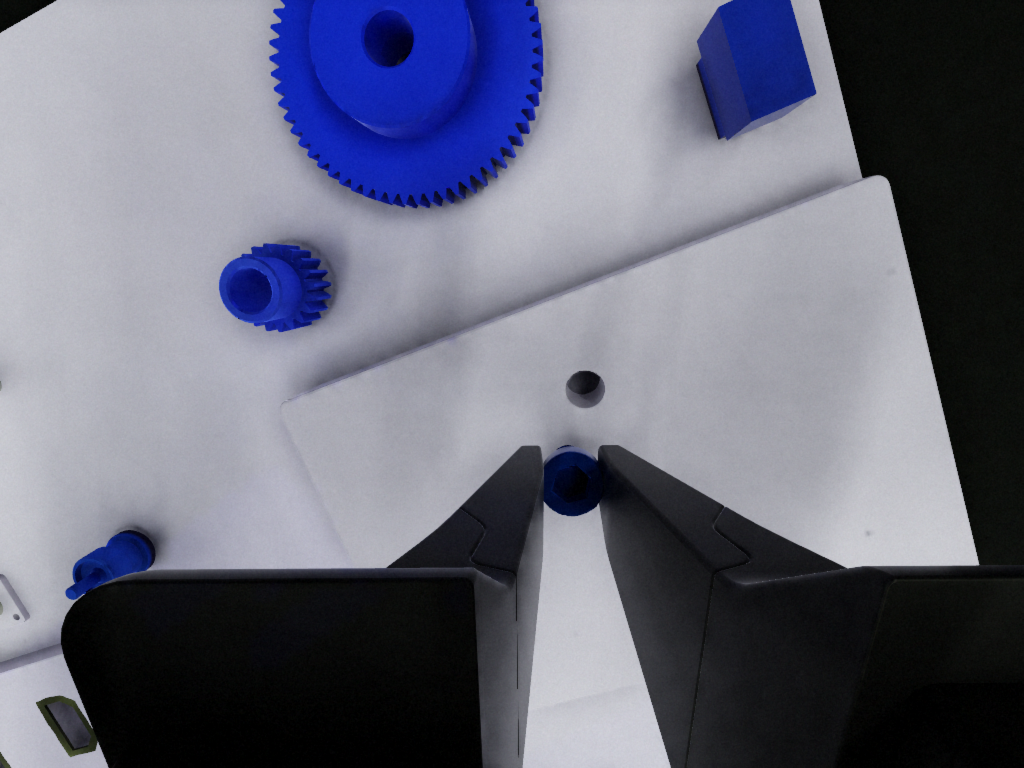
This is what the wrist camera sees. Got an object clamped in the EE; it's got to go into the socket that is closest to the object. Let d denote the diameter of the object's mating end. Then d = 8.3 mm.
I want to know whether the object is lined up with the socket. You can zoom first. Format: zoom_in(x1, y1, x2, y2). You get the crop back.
zoom_in(390, 290, 700, 600)
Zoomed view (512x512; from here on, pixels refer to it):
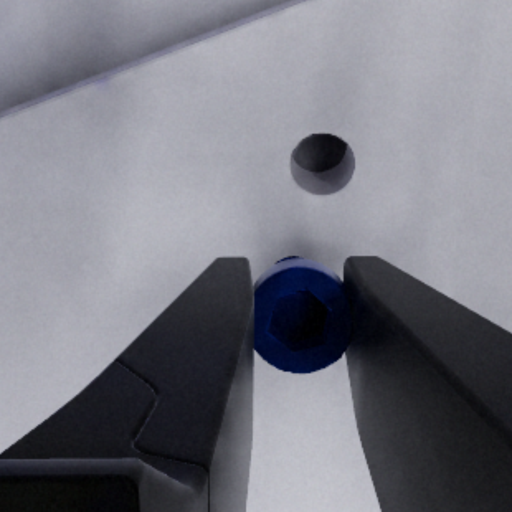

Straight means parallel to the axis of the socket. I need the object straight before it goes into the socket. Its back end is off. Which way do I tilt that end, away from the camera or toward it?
Away from the camera.

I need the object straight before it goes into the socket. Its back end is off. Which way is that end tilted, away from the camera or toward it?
Toward the camera.

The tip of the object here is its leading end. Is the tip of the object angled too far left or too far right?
Too far left

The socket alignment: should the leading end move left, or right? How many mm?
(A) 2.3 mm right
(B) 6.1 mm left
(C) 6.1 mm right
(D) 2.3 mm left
C

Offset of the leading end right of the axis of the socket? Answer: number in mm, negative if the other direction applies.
-6.1

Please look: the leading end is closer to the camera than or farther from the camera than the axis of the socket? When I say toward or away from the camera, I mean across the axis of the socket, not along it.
farther

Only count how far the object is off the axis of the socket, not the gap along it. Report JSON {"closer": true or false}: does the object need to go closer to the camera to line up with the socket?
{"closer": true}

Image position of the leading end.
(293, 282)

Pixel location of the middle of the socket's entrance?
(322, 164)

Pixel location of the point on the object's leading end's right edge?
(321, 280)

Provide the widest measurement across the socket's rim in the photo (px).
63

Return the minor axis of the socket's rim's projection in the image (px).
61

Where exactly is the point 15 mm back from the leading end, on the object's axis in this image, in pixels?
(297, 301)

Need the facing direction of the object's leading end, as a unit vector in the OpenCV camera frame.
[0.07, -0.01, 1.00]

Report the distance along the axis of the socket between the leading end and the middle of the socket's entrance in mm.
Can't tell exactly from nearly end-on: probably 0 to 10 mm. A side view would settle it.

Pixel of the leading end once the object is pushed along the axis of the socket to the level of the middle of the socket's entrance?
(293, 279)
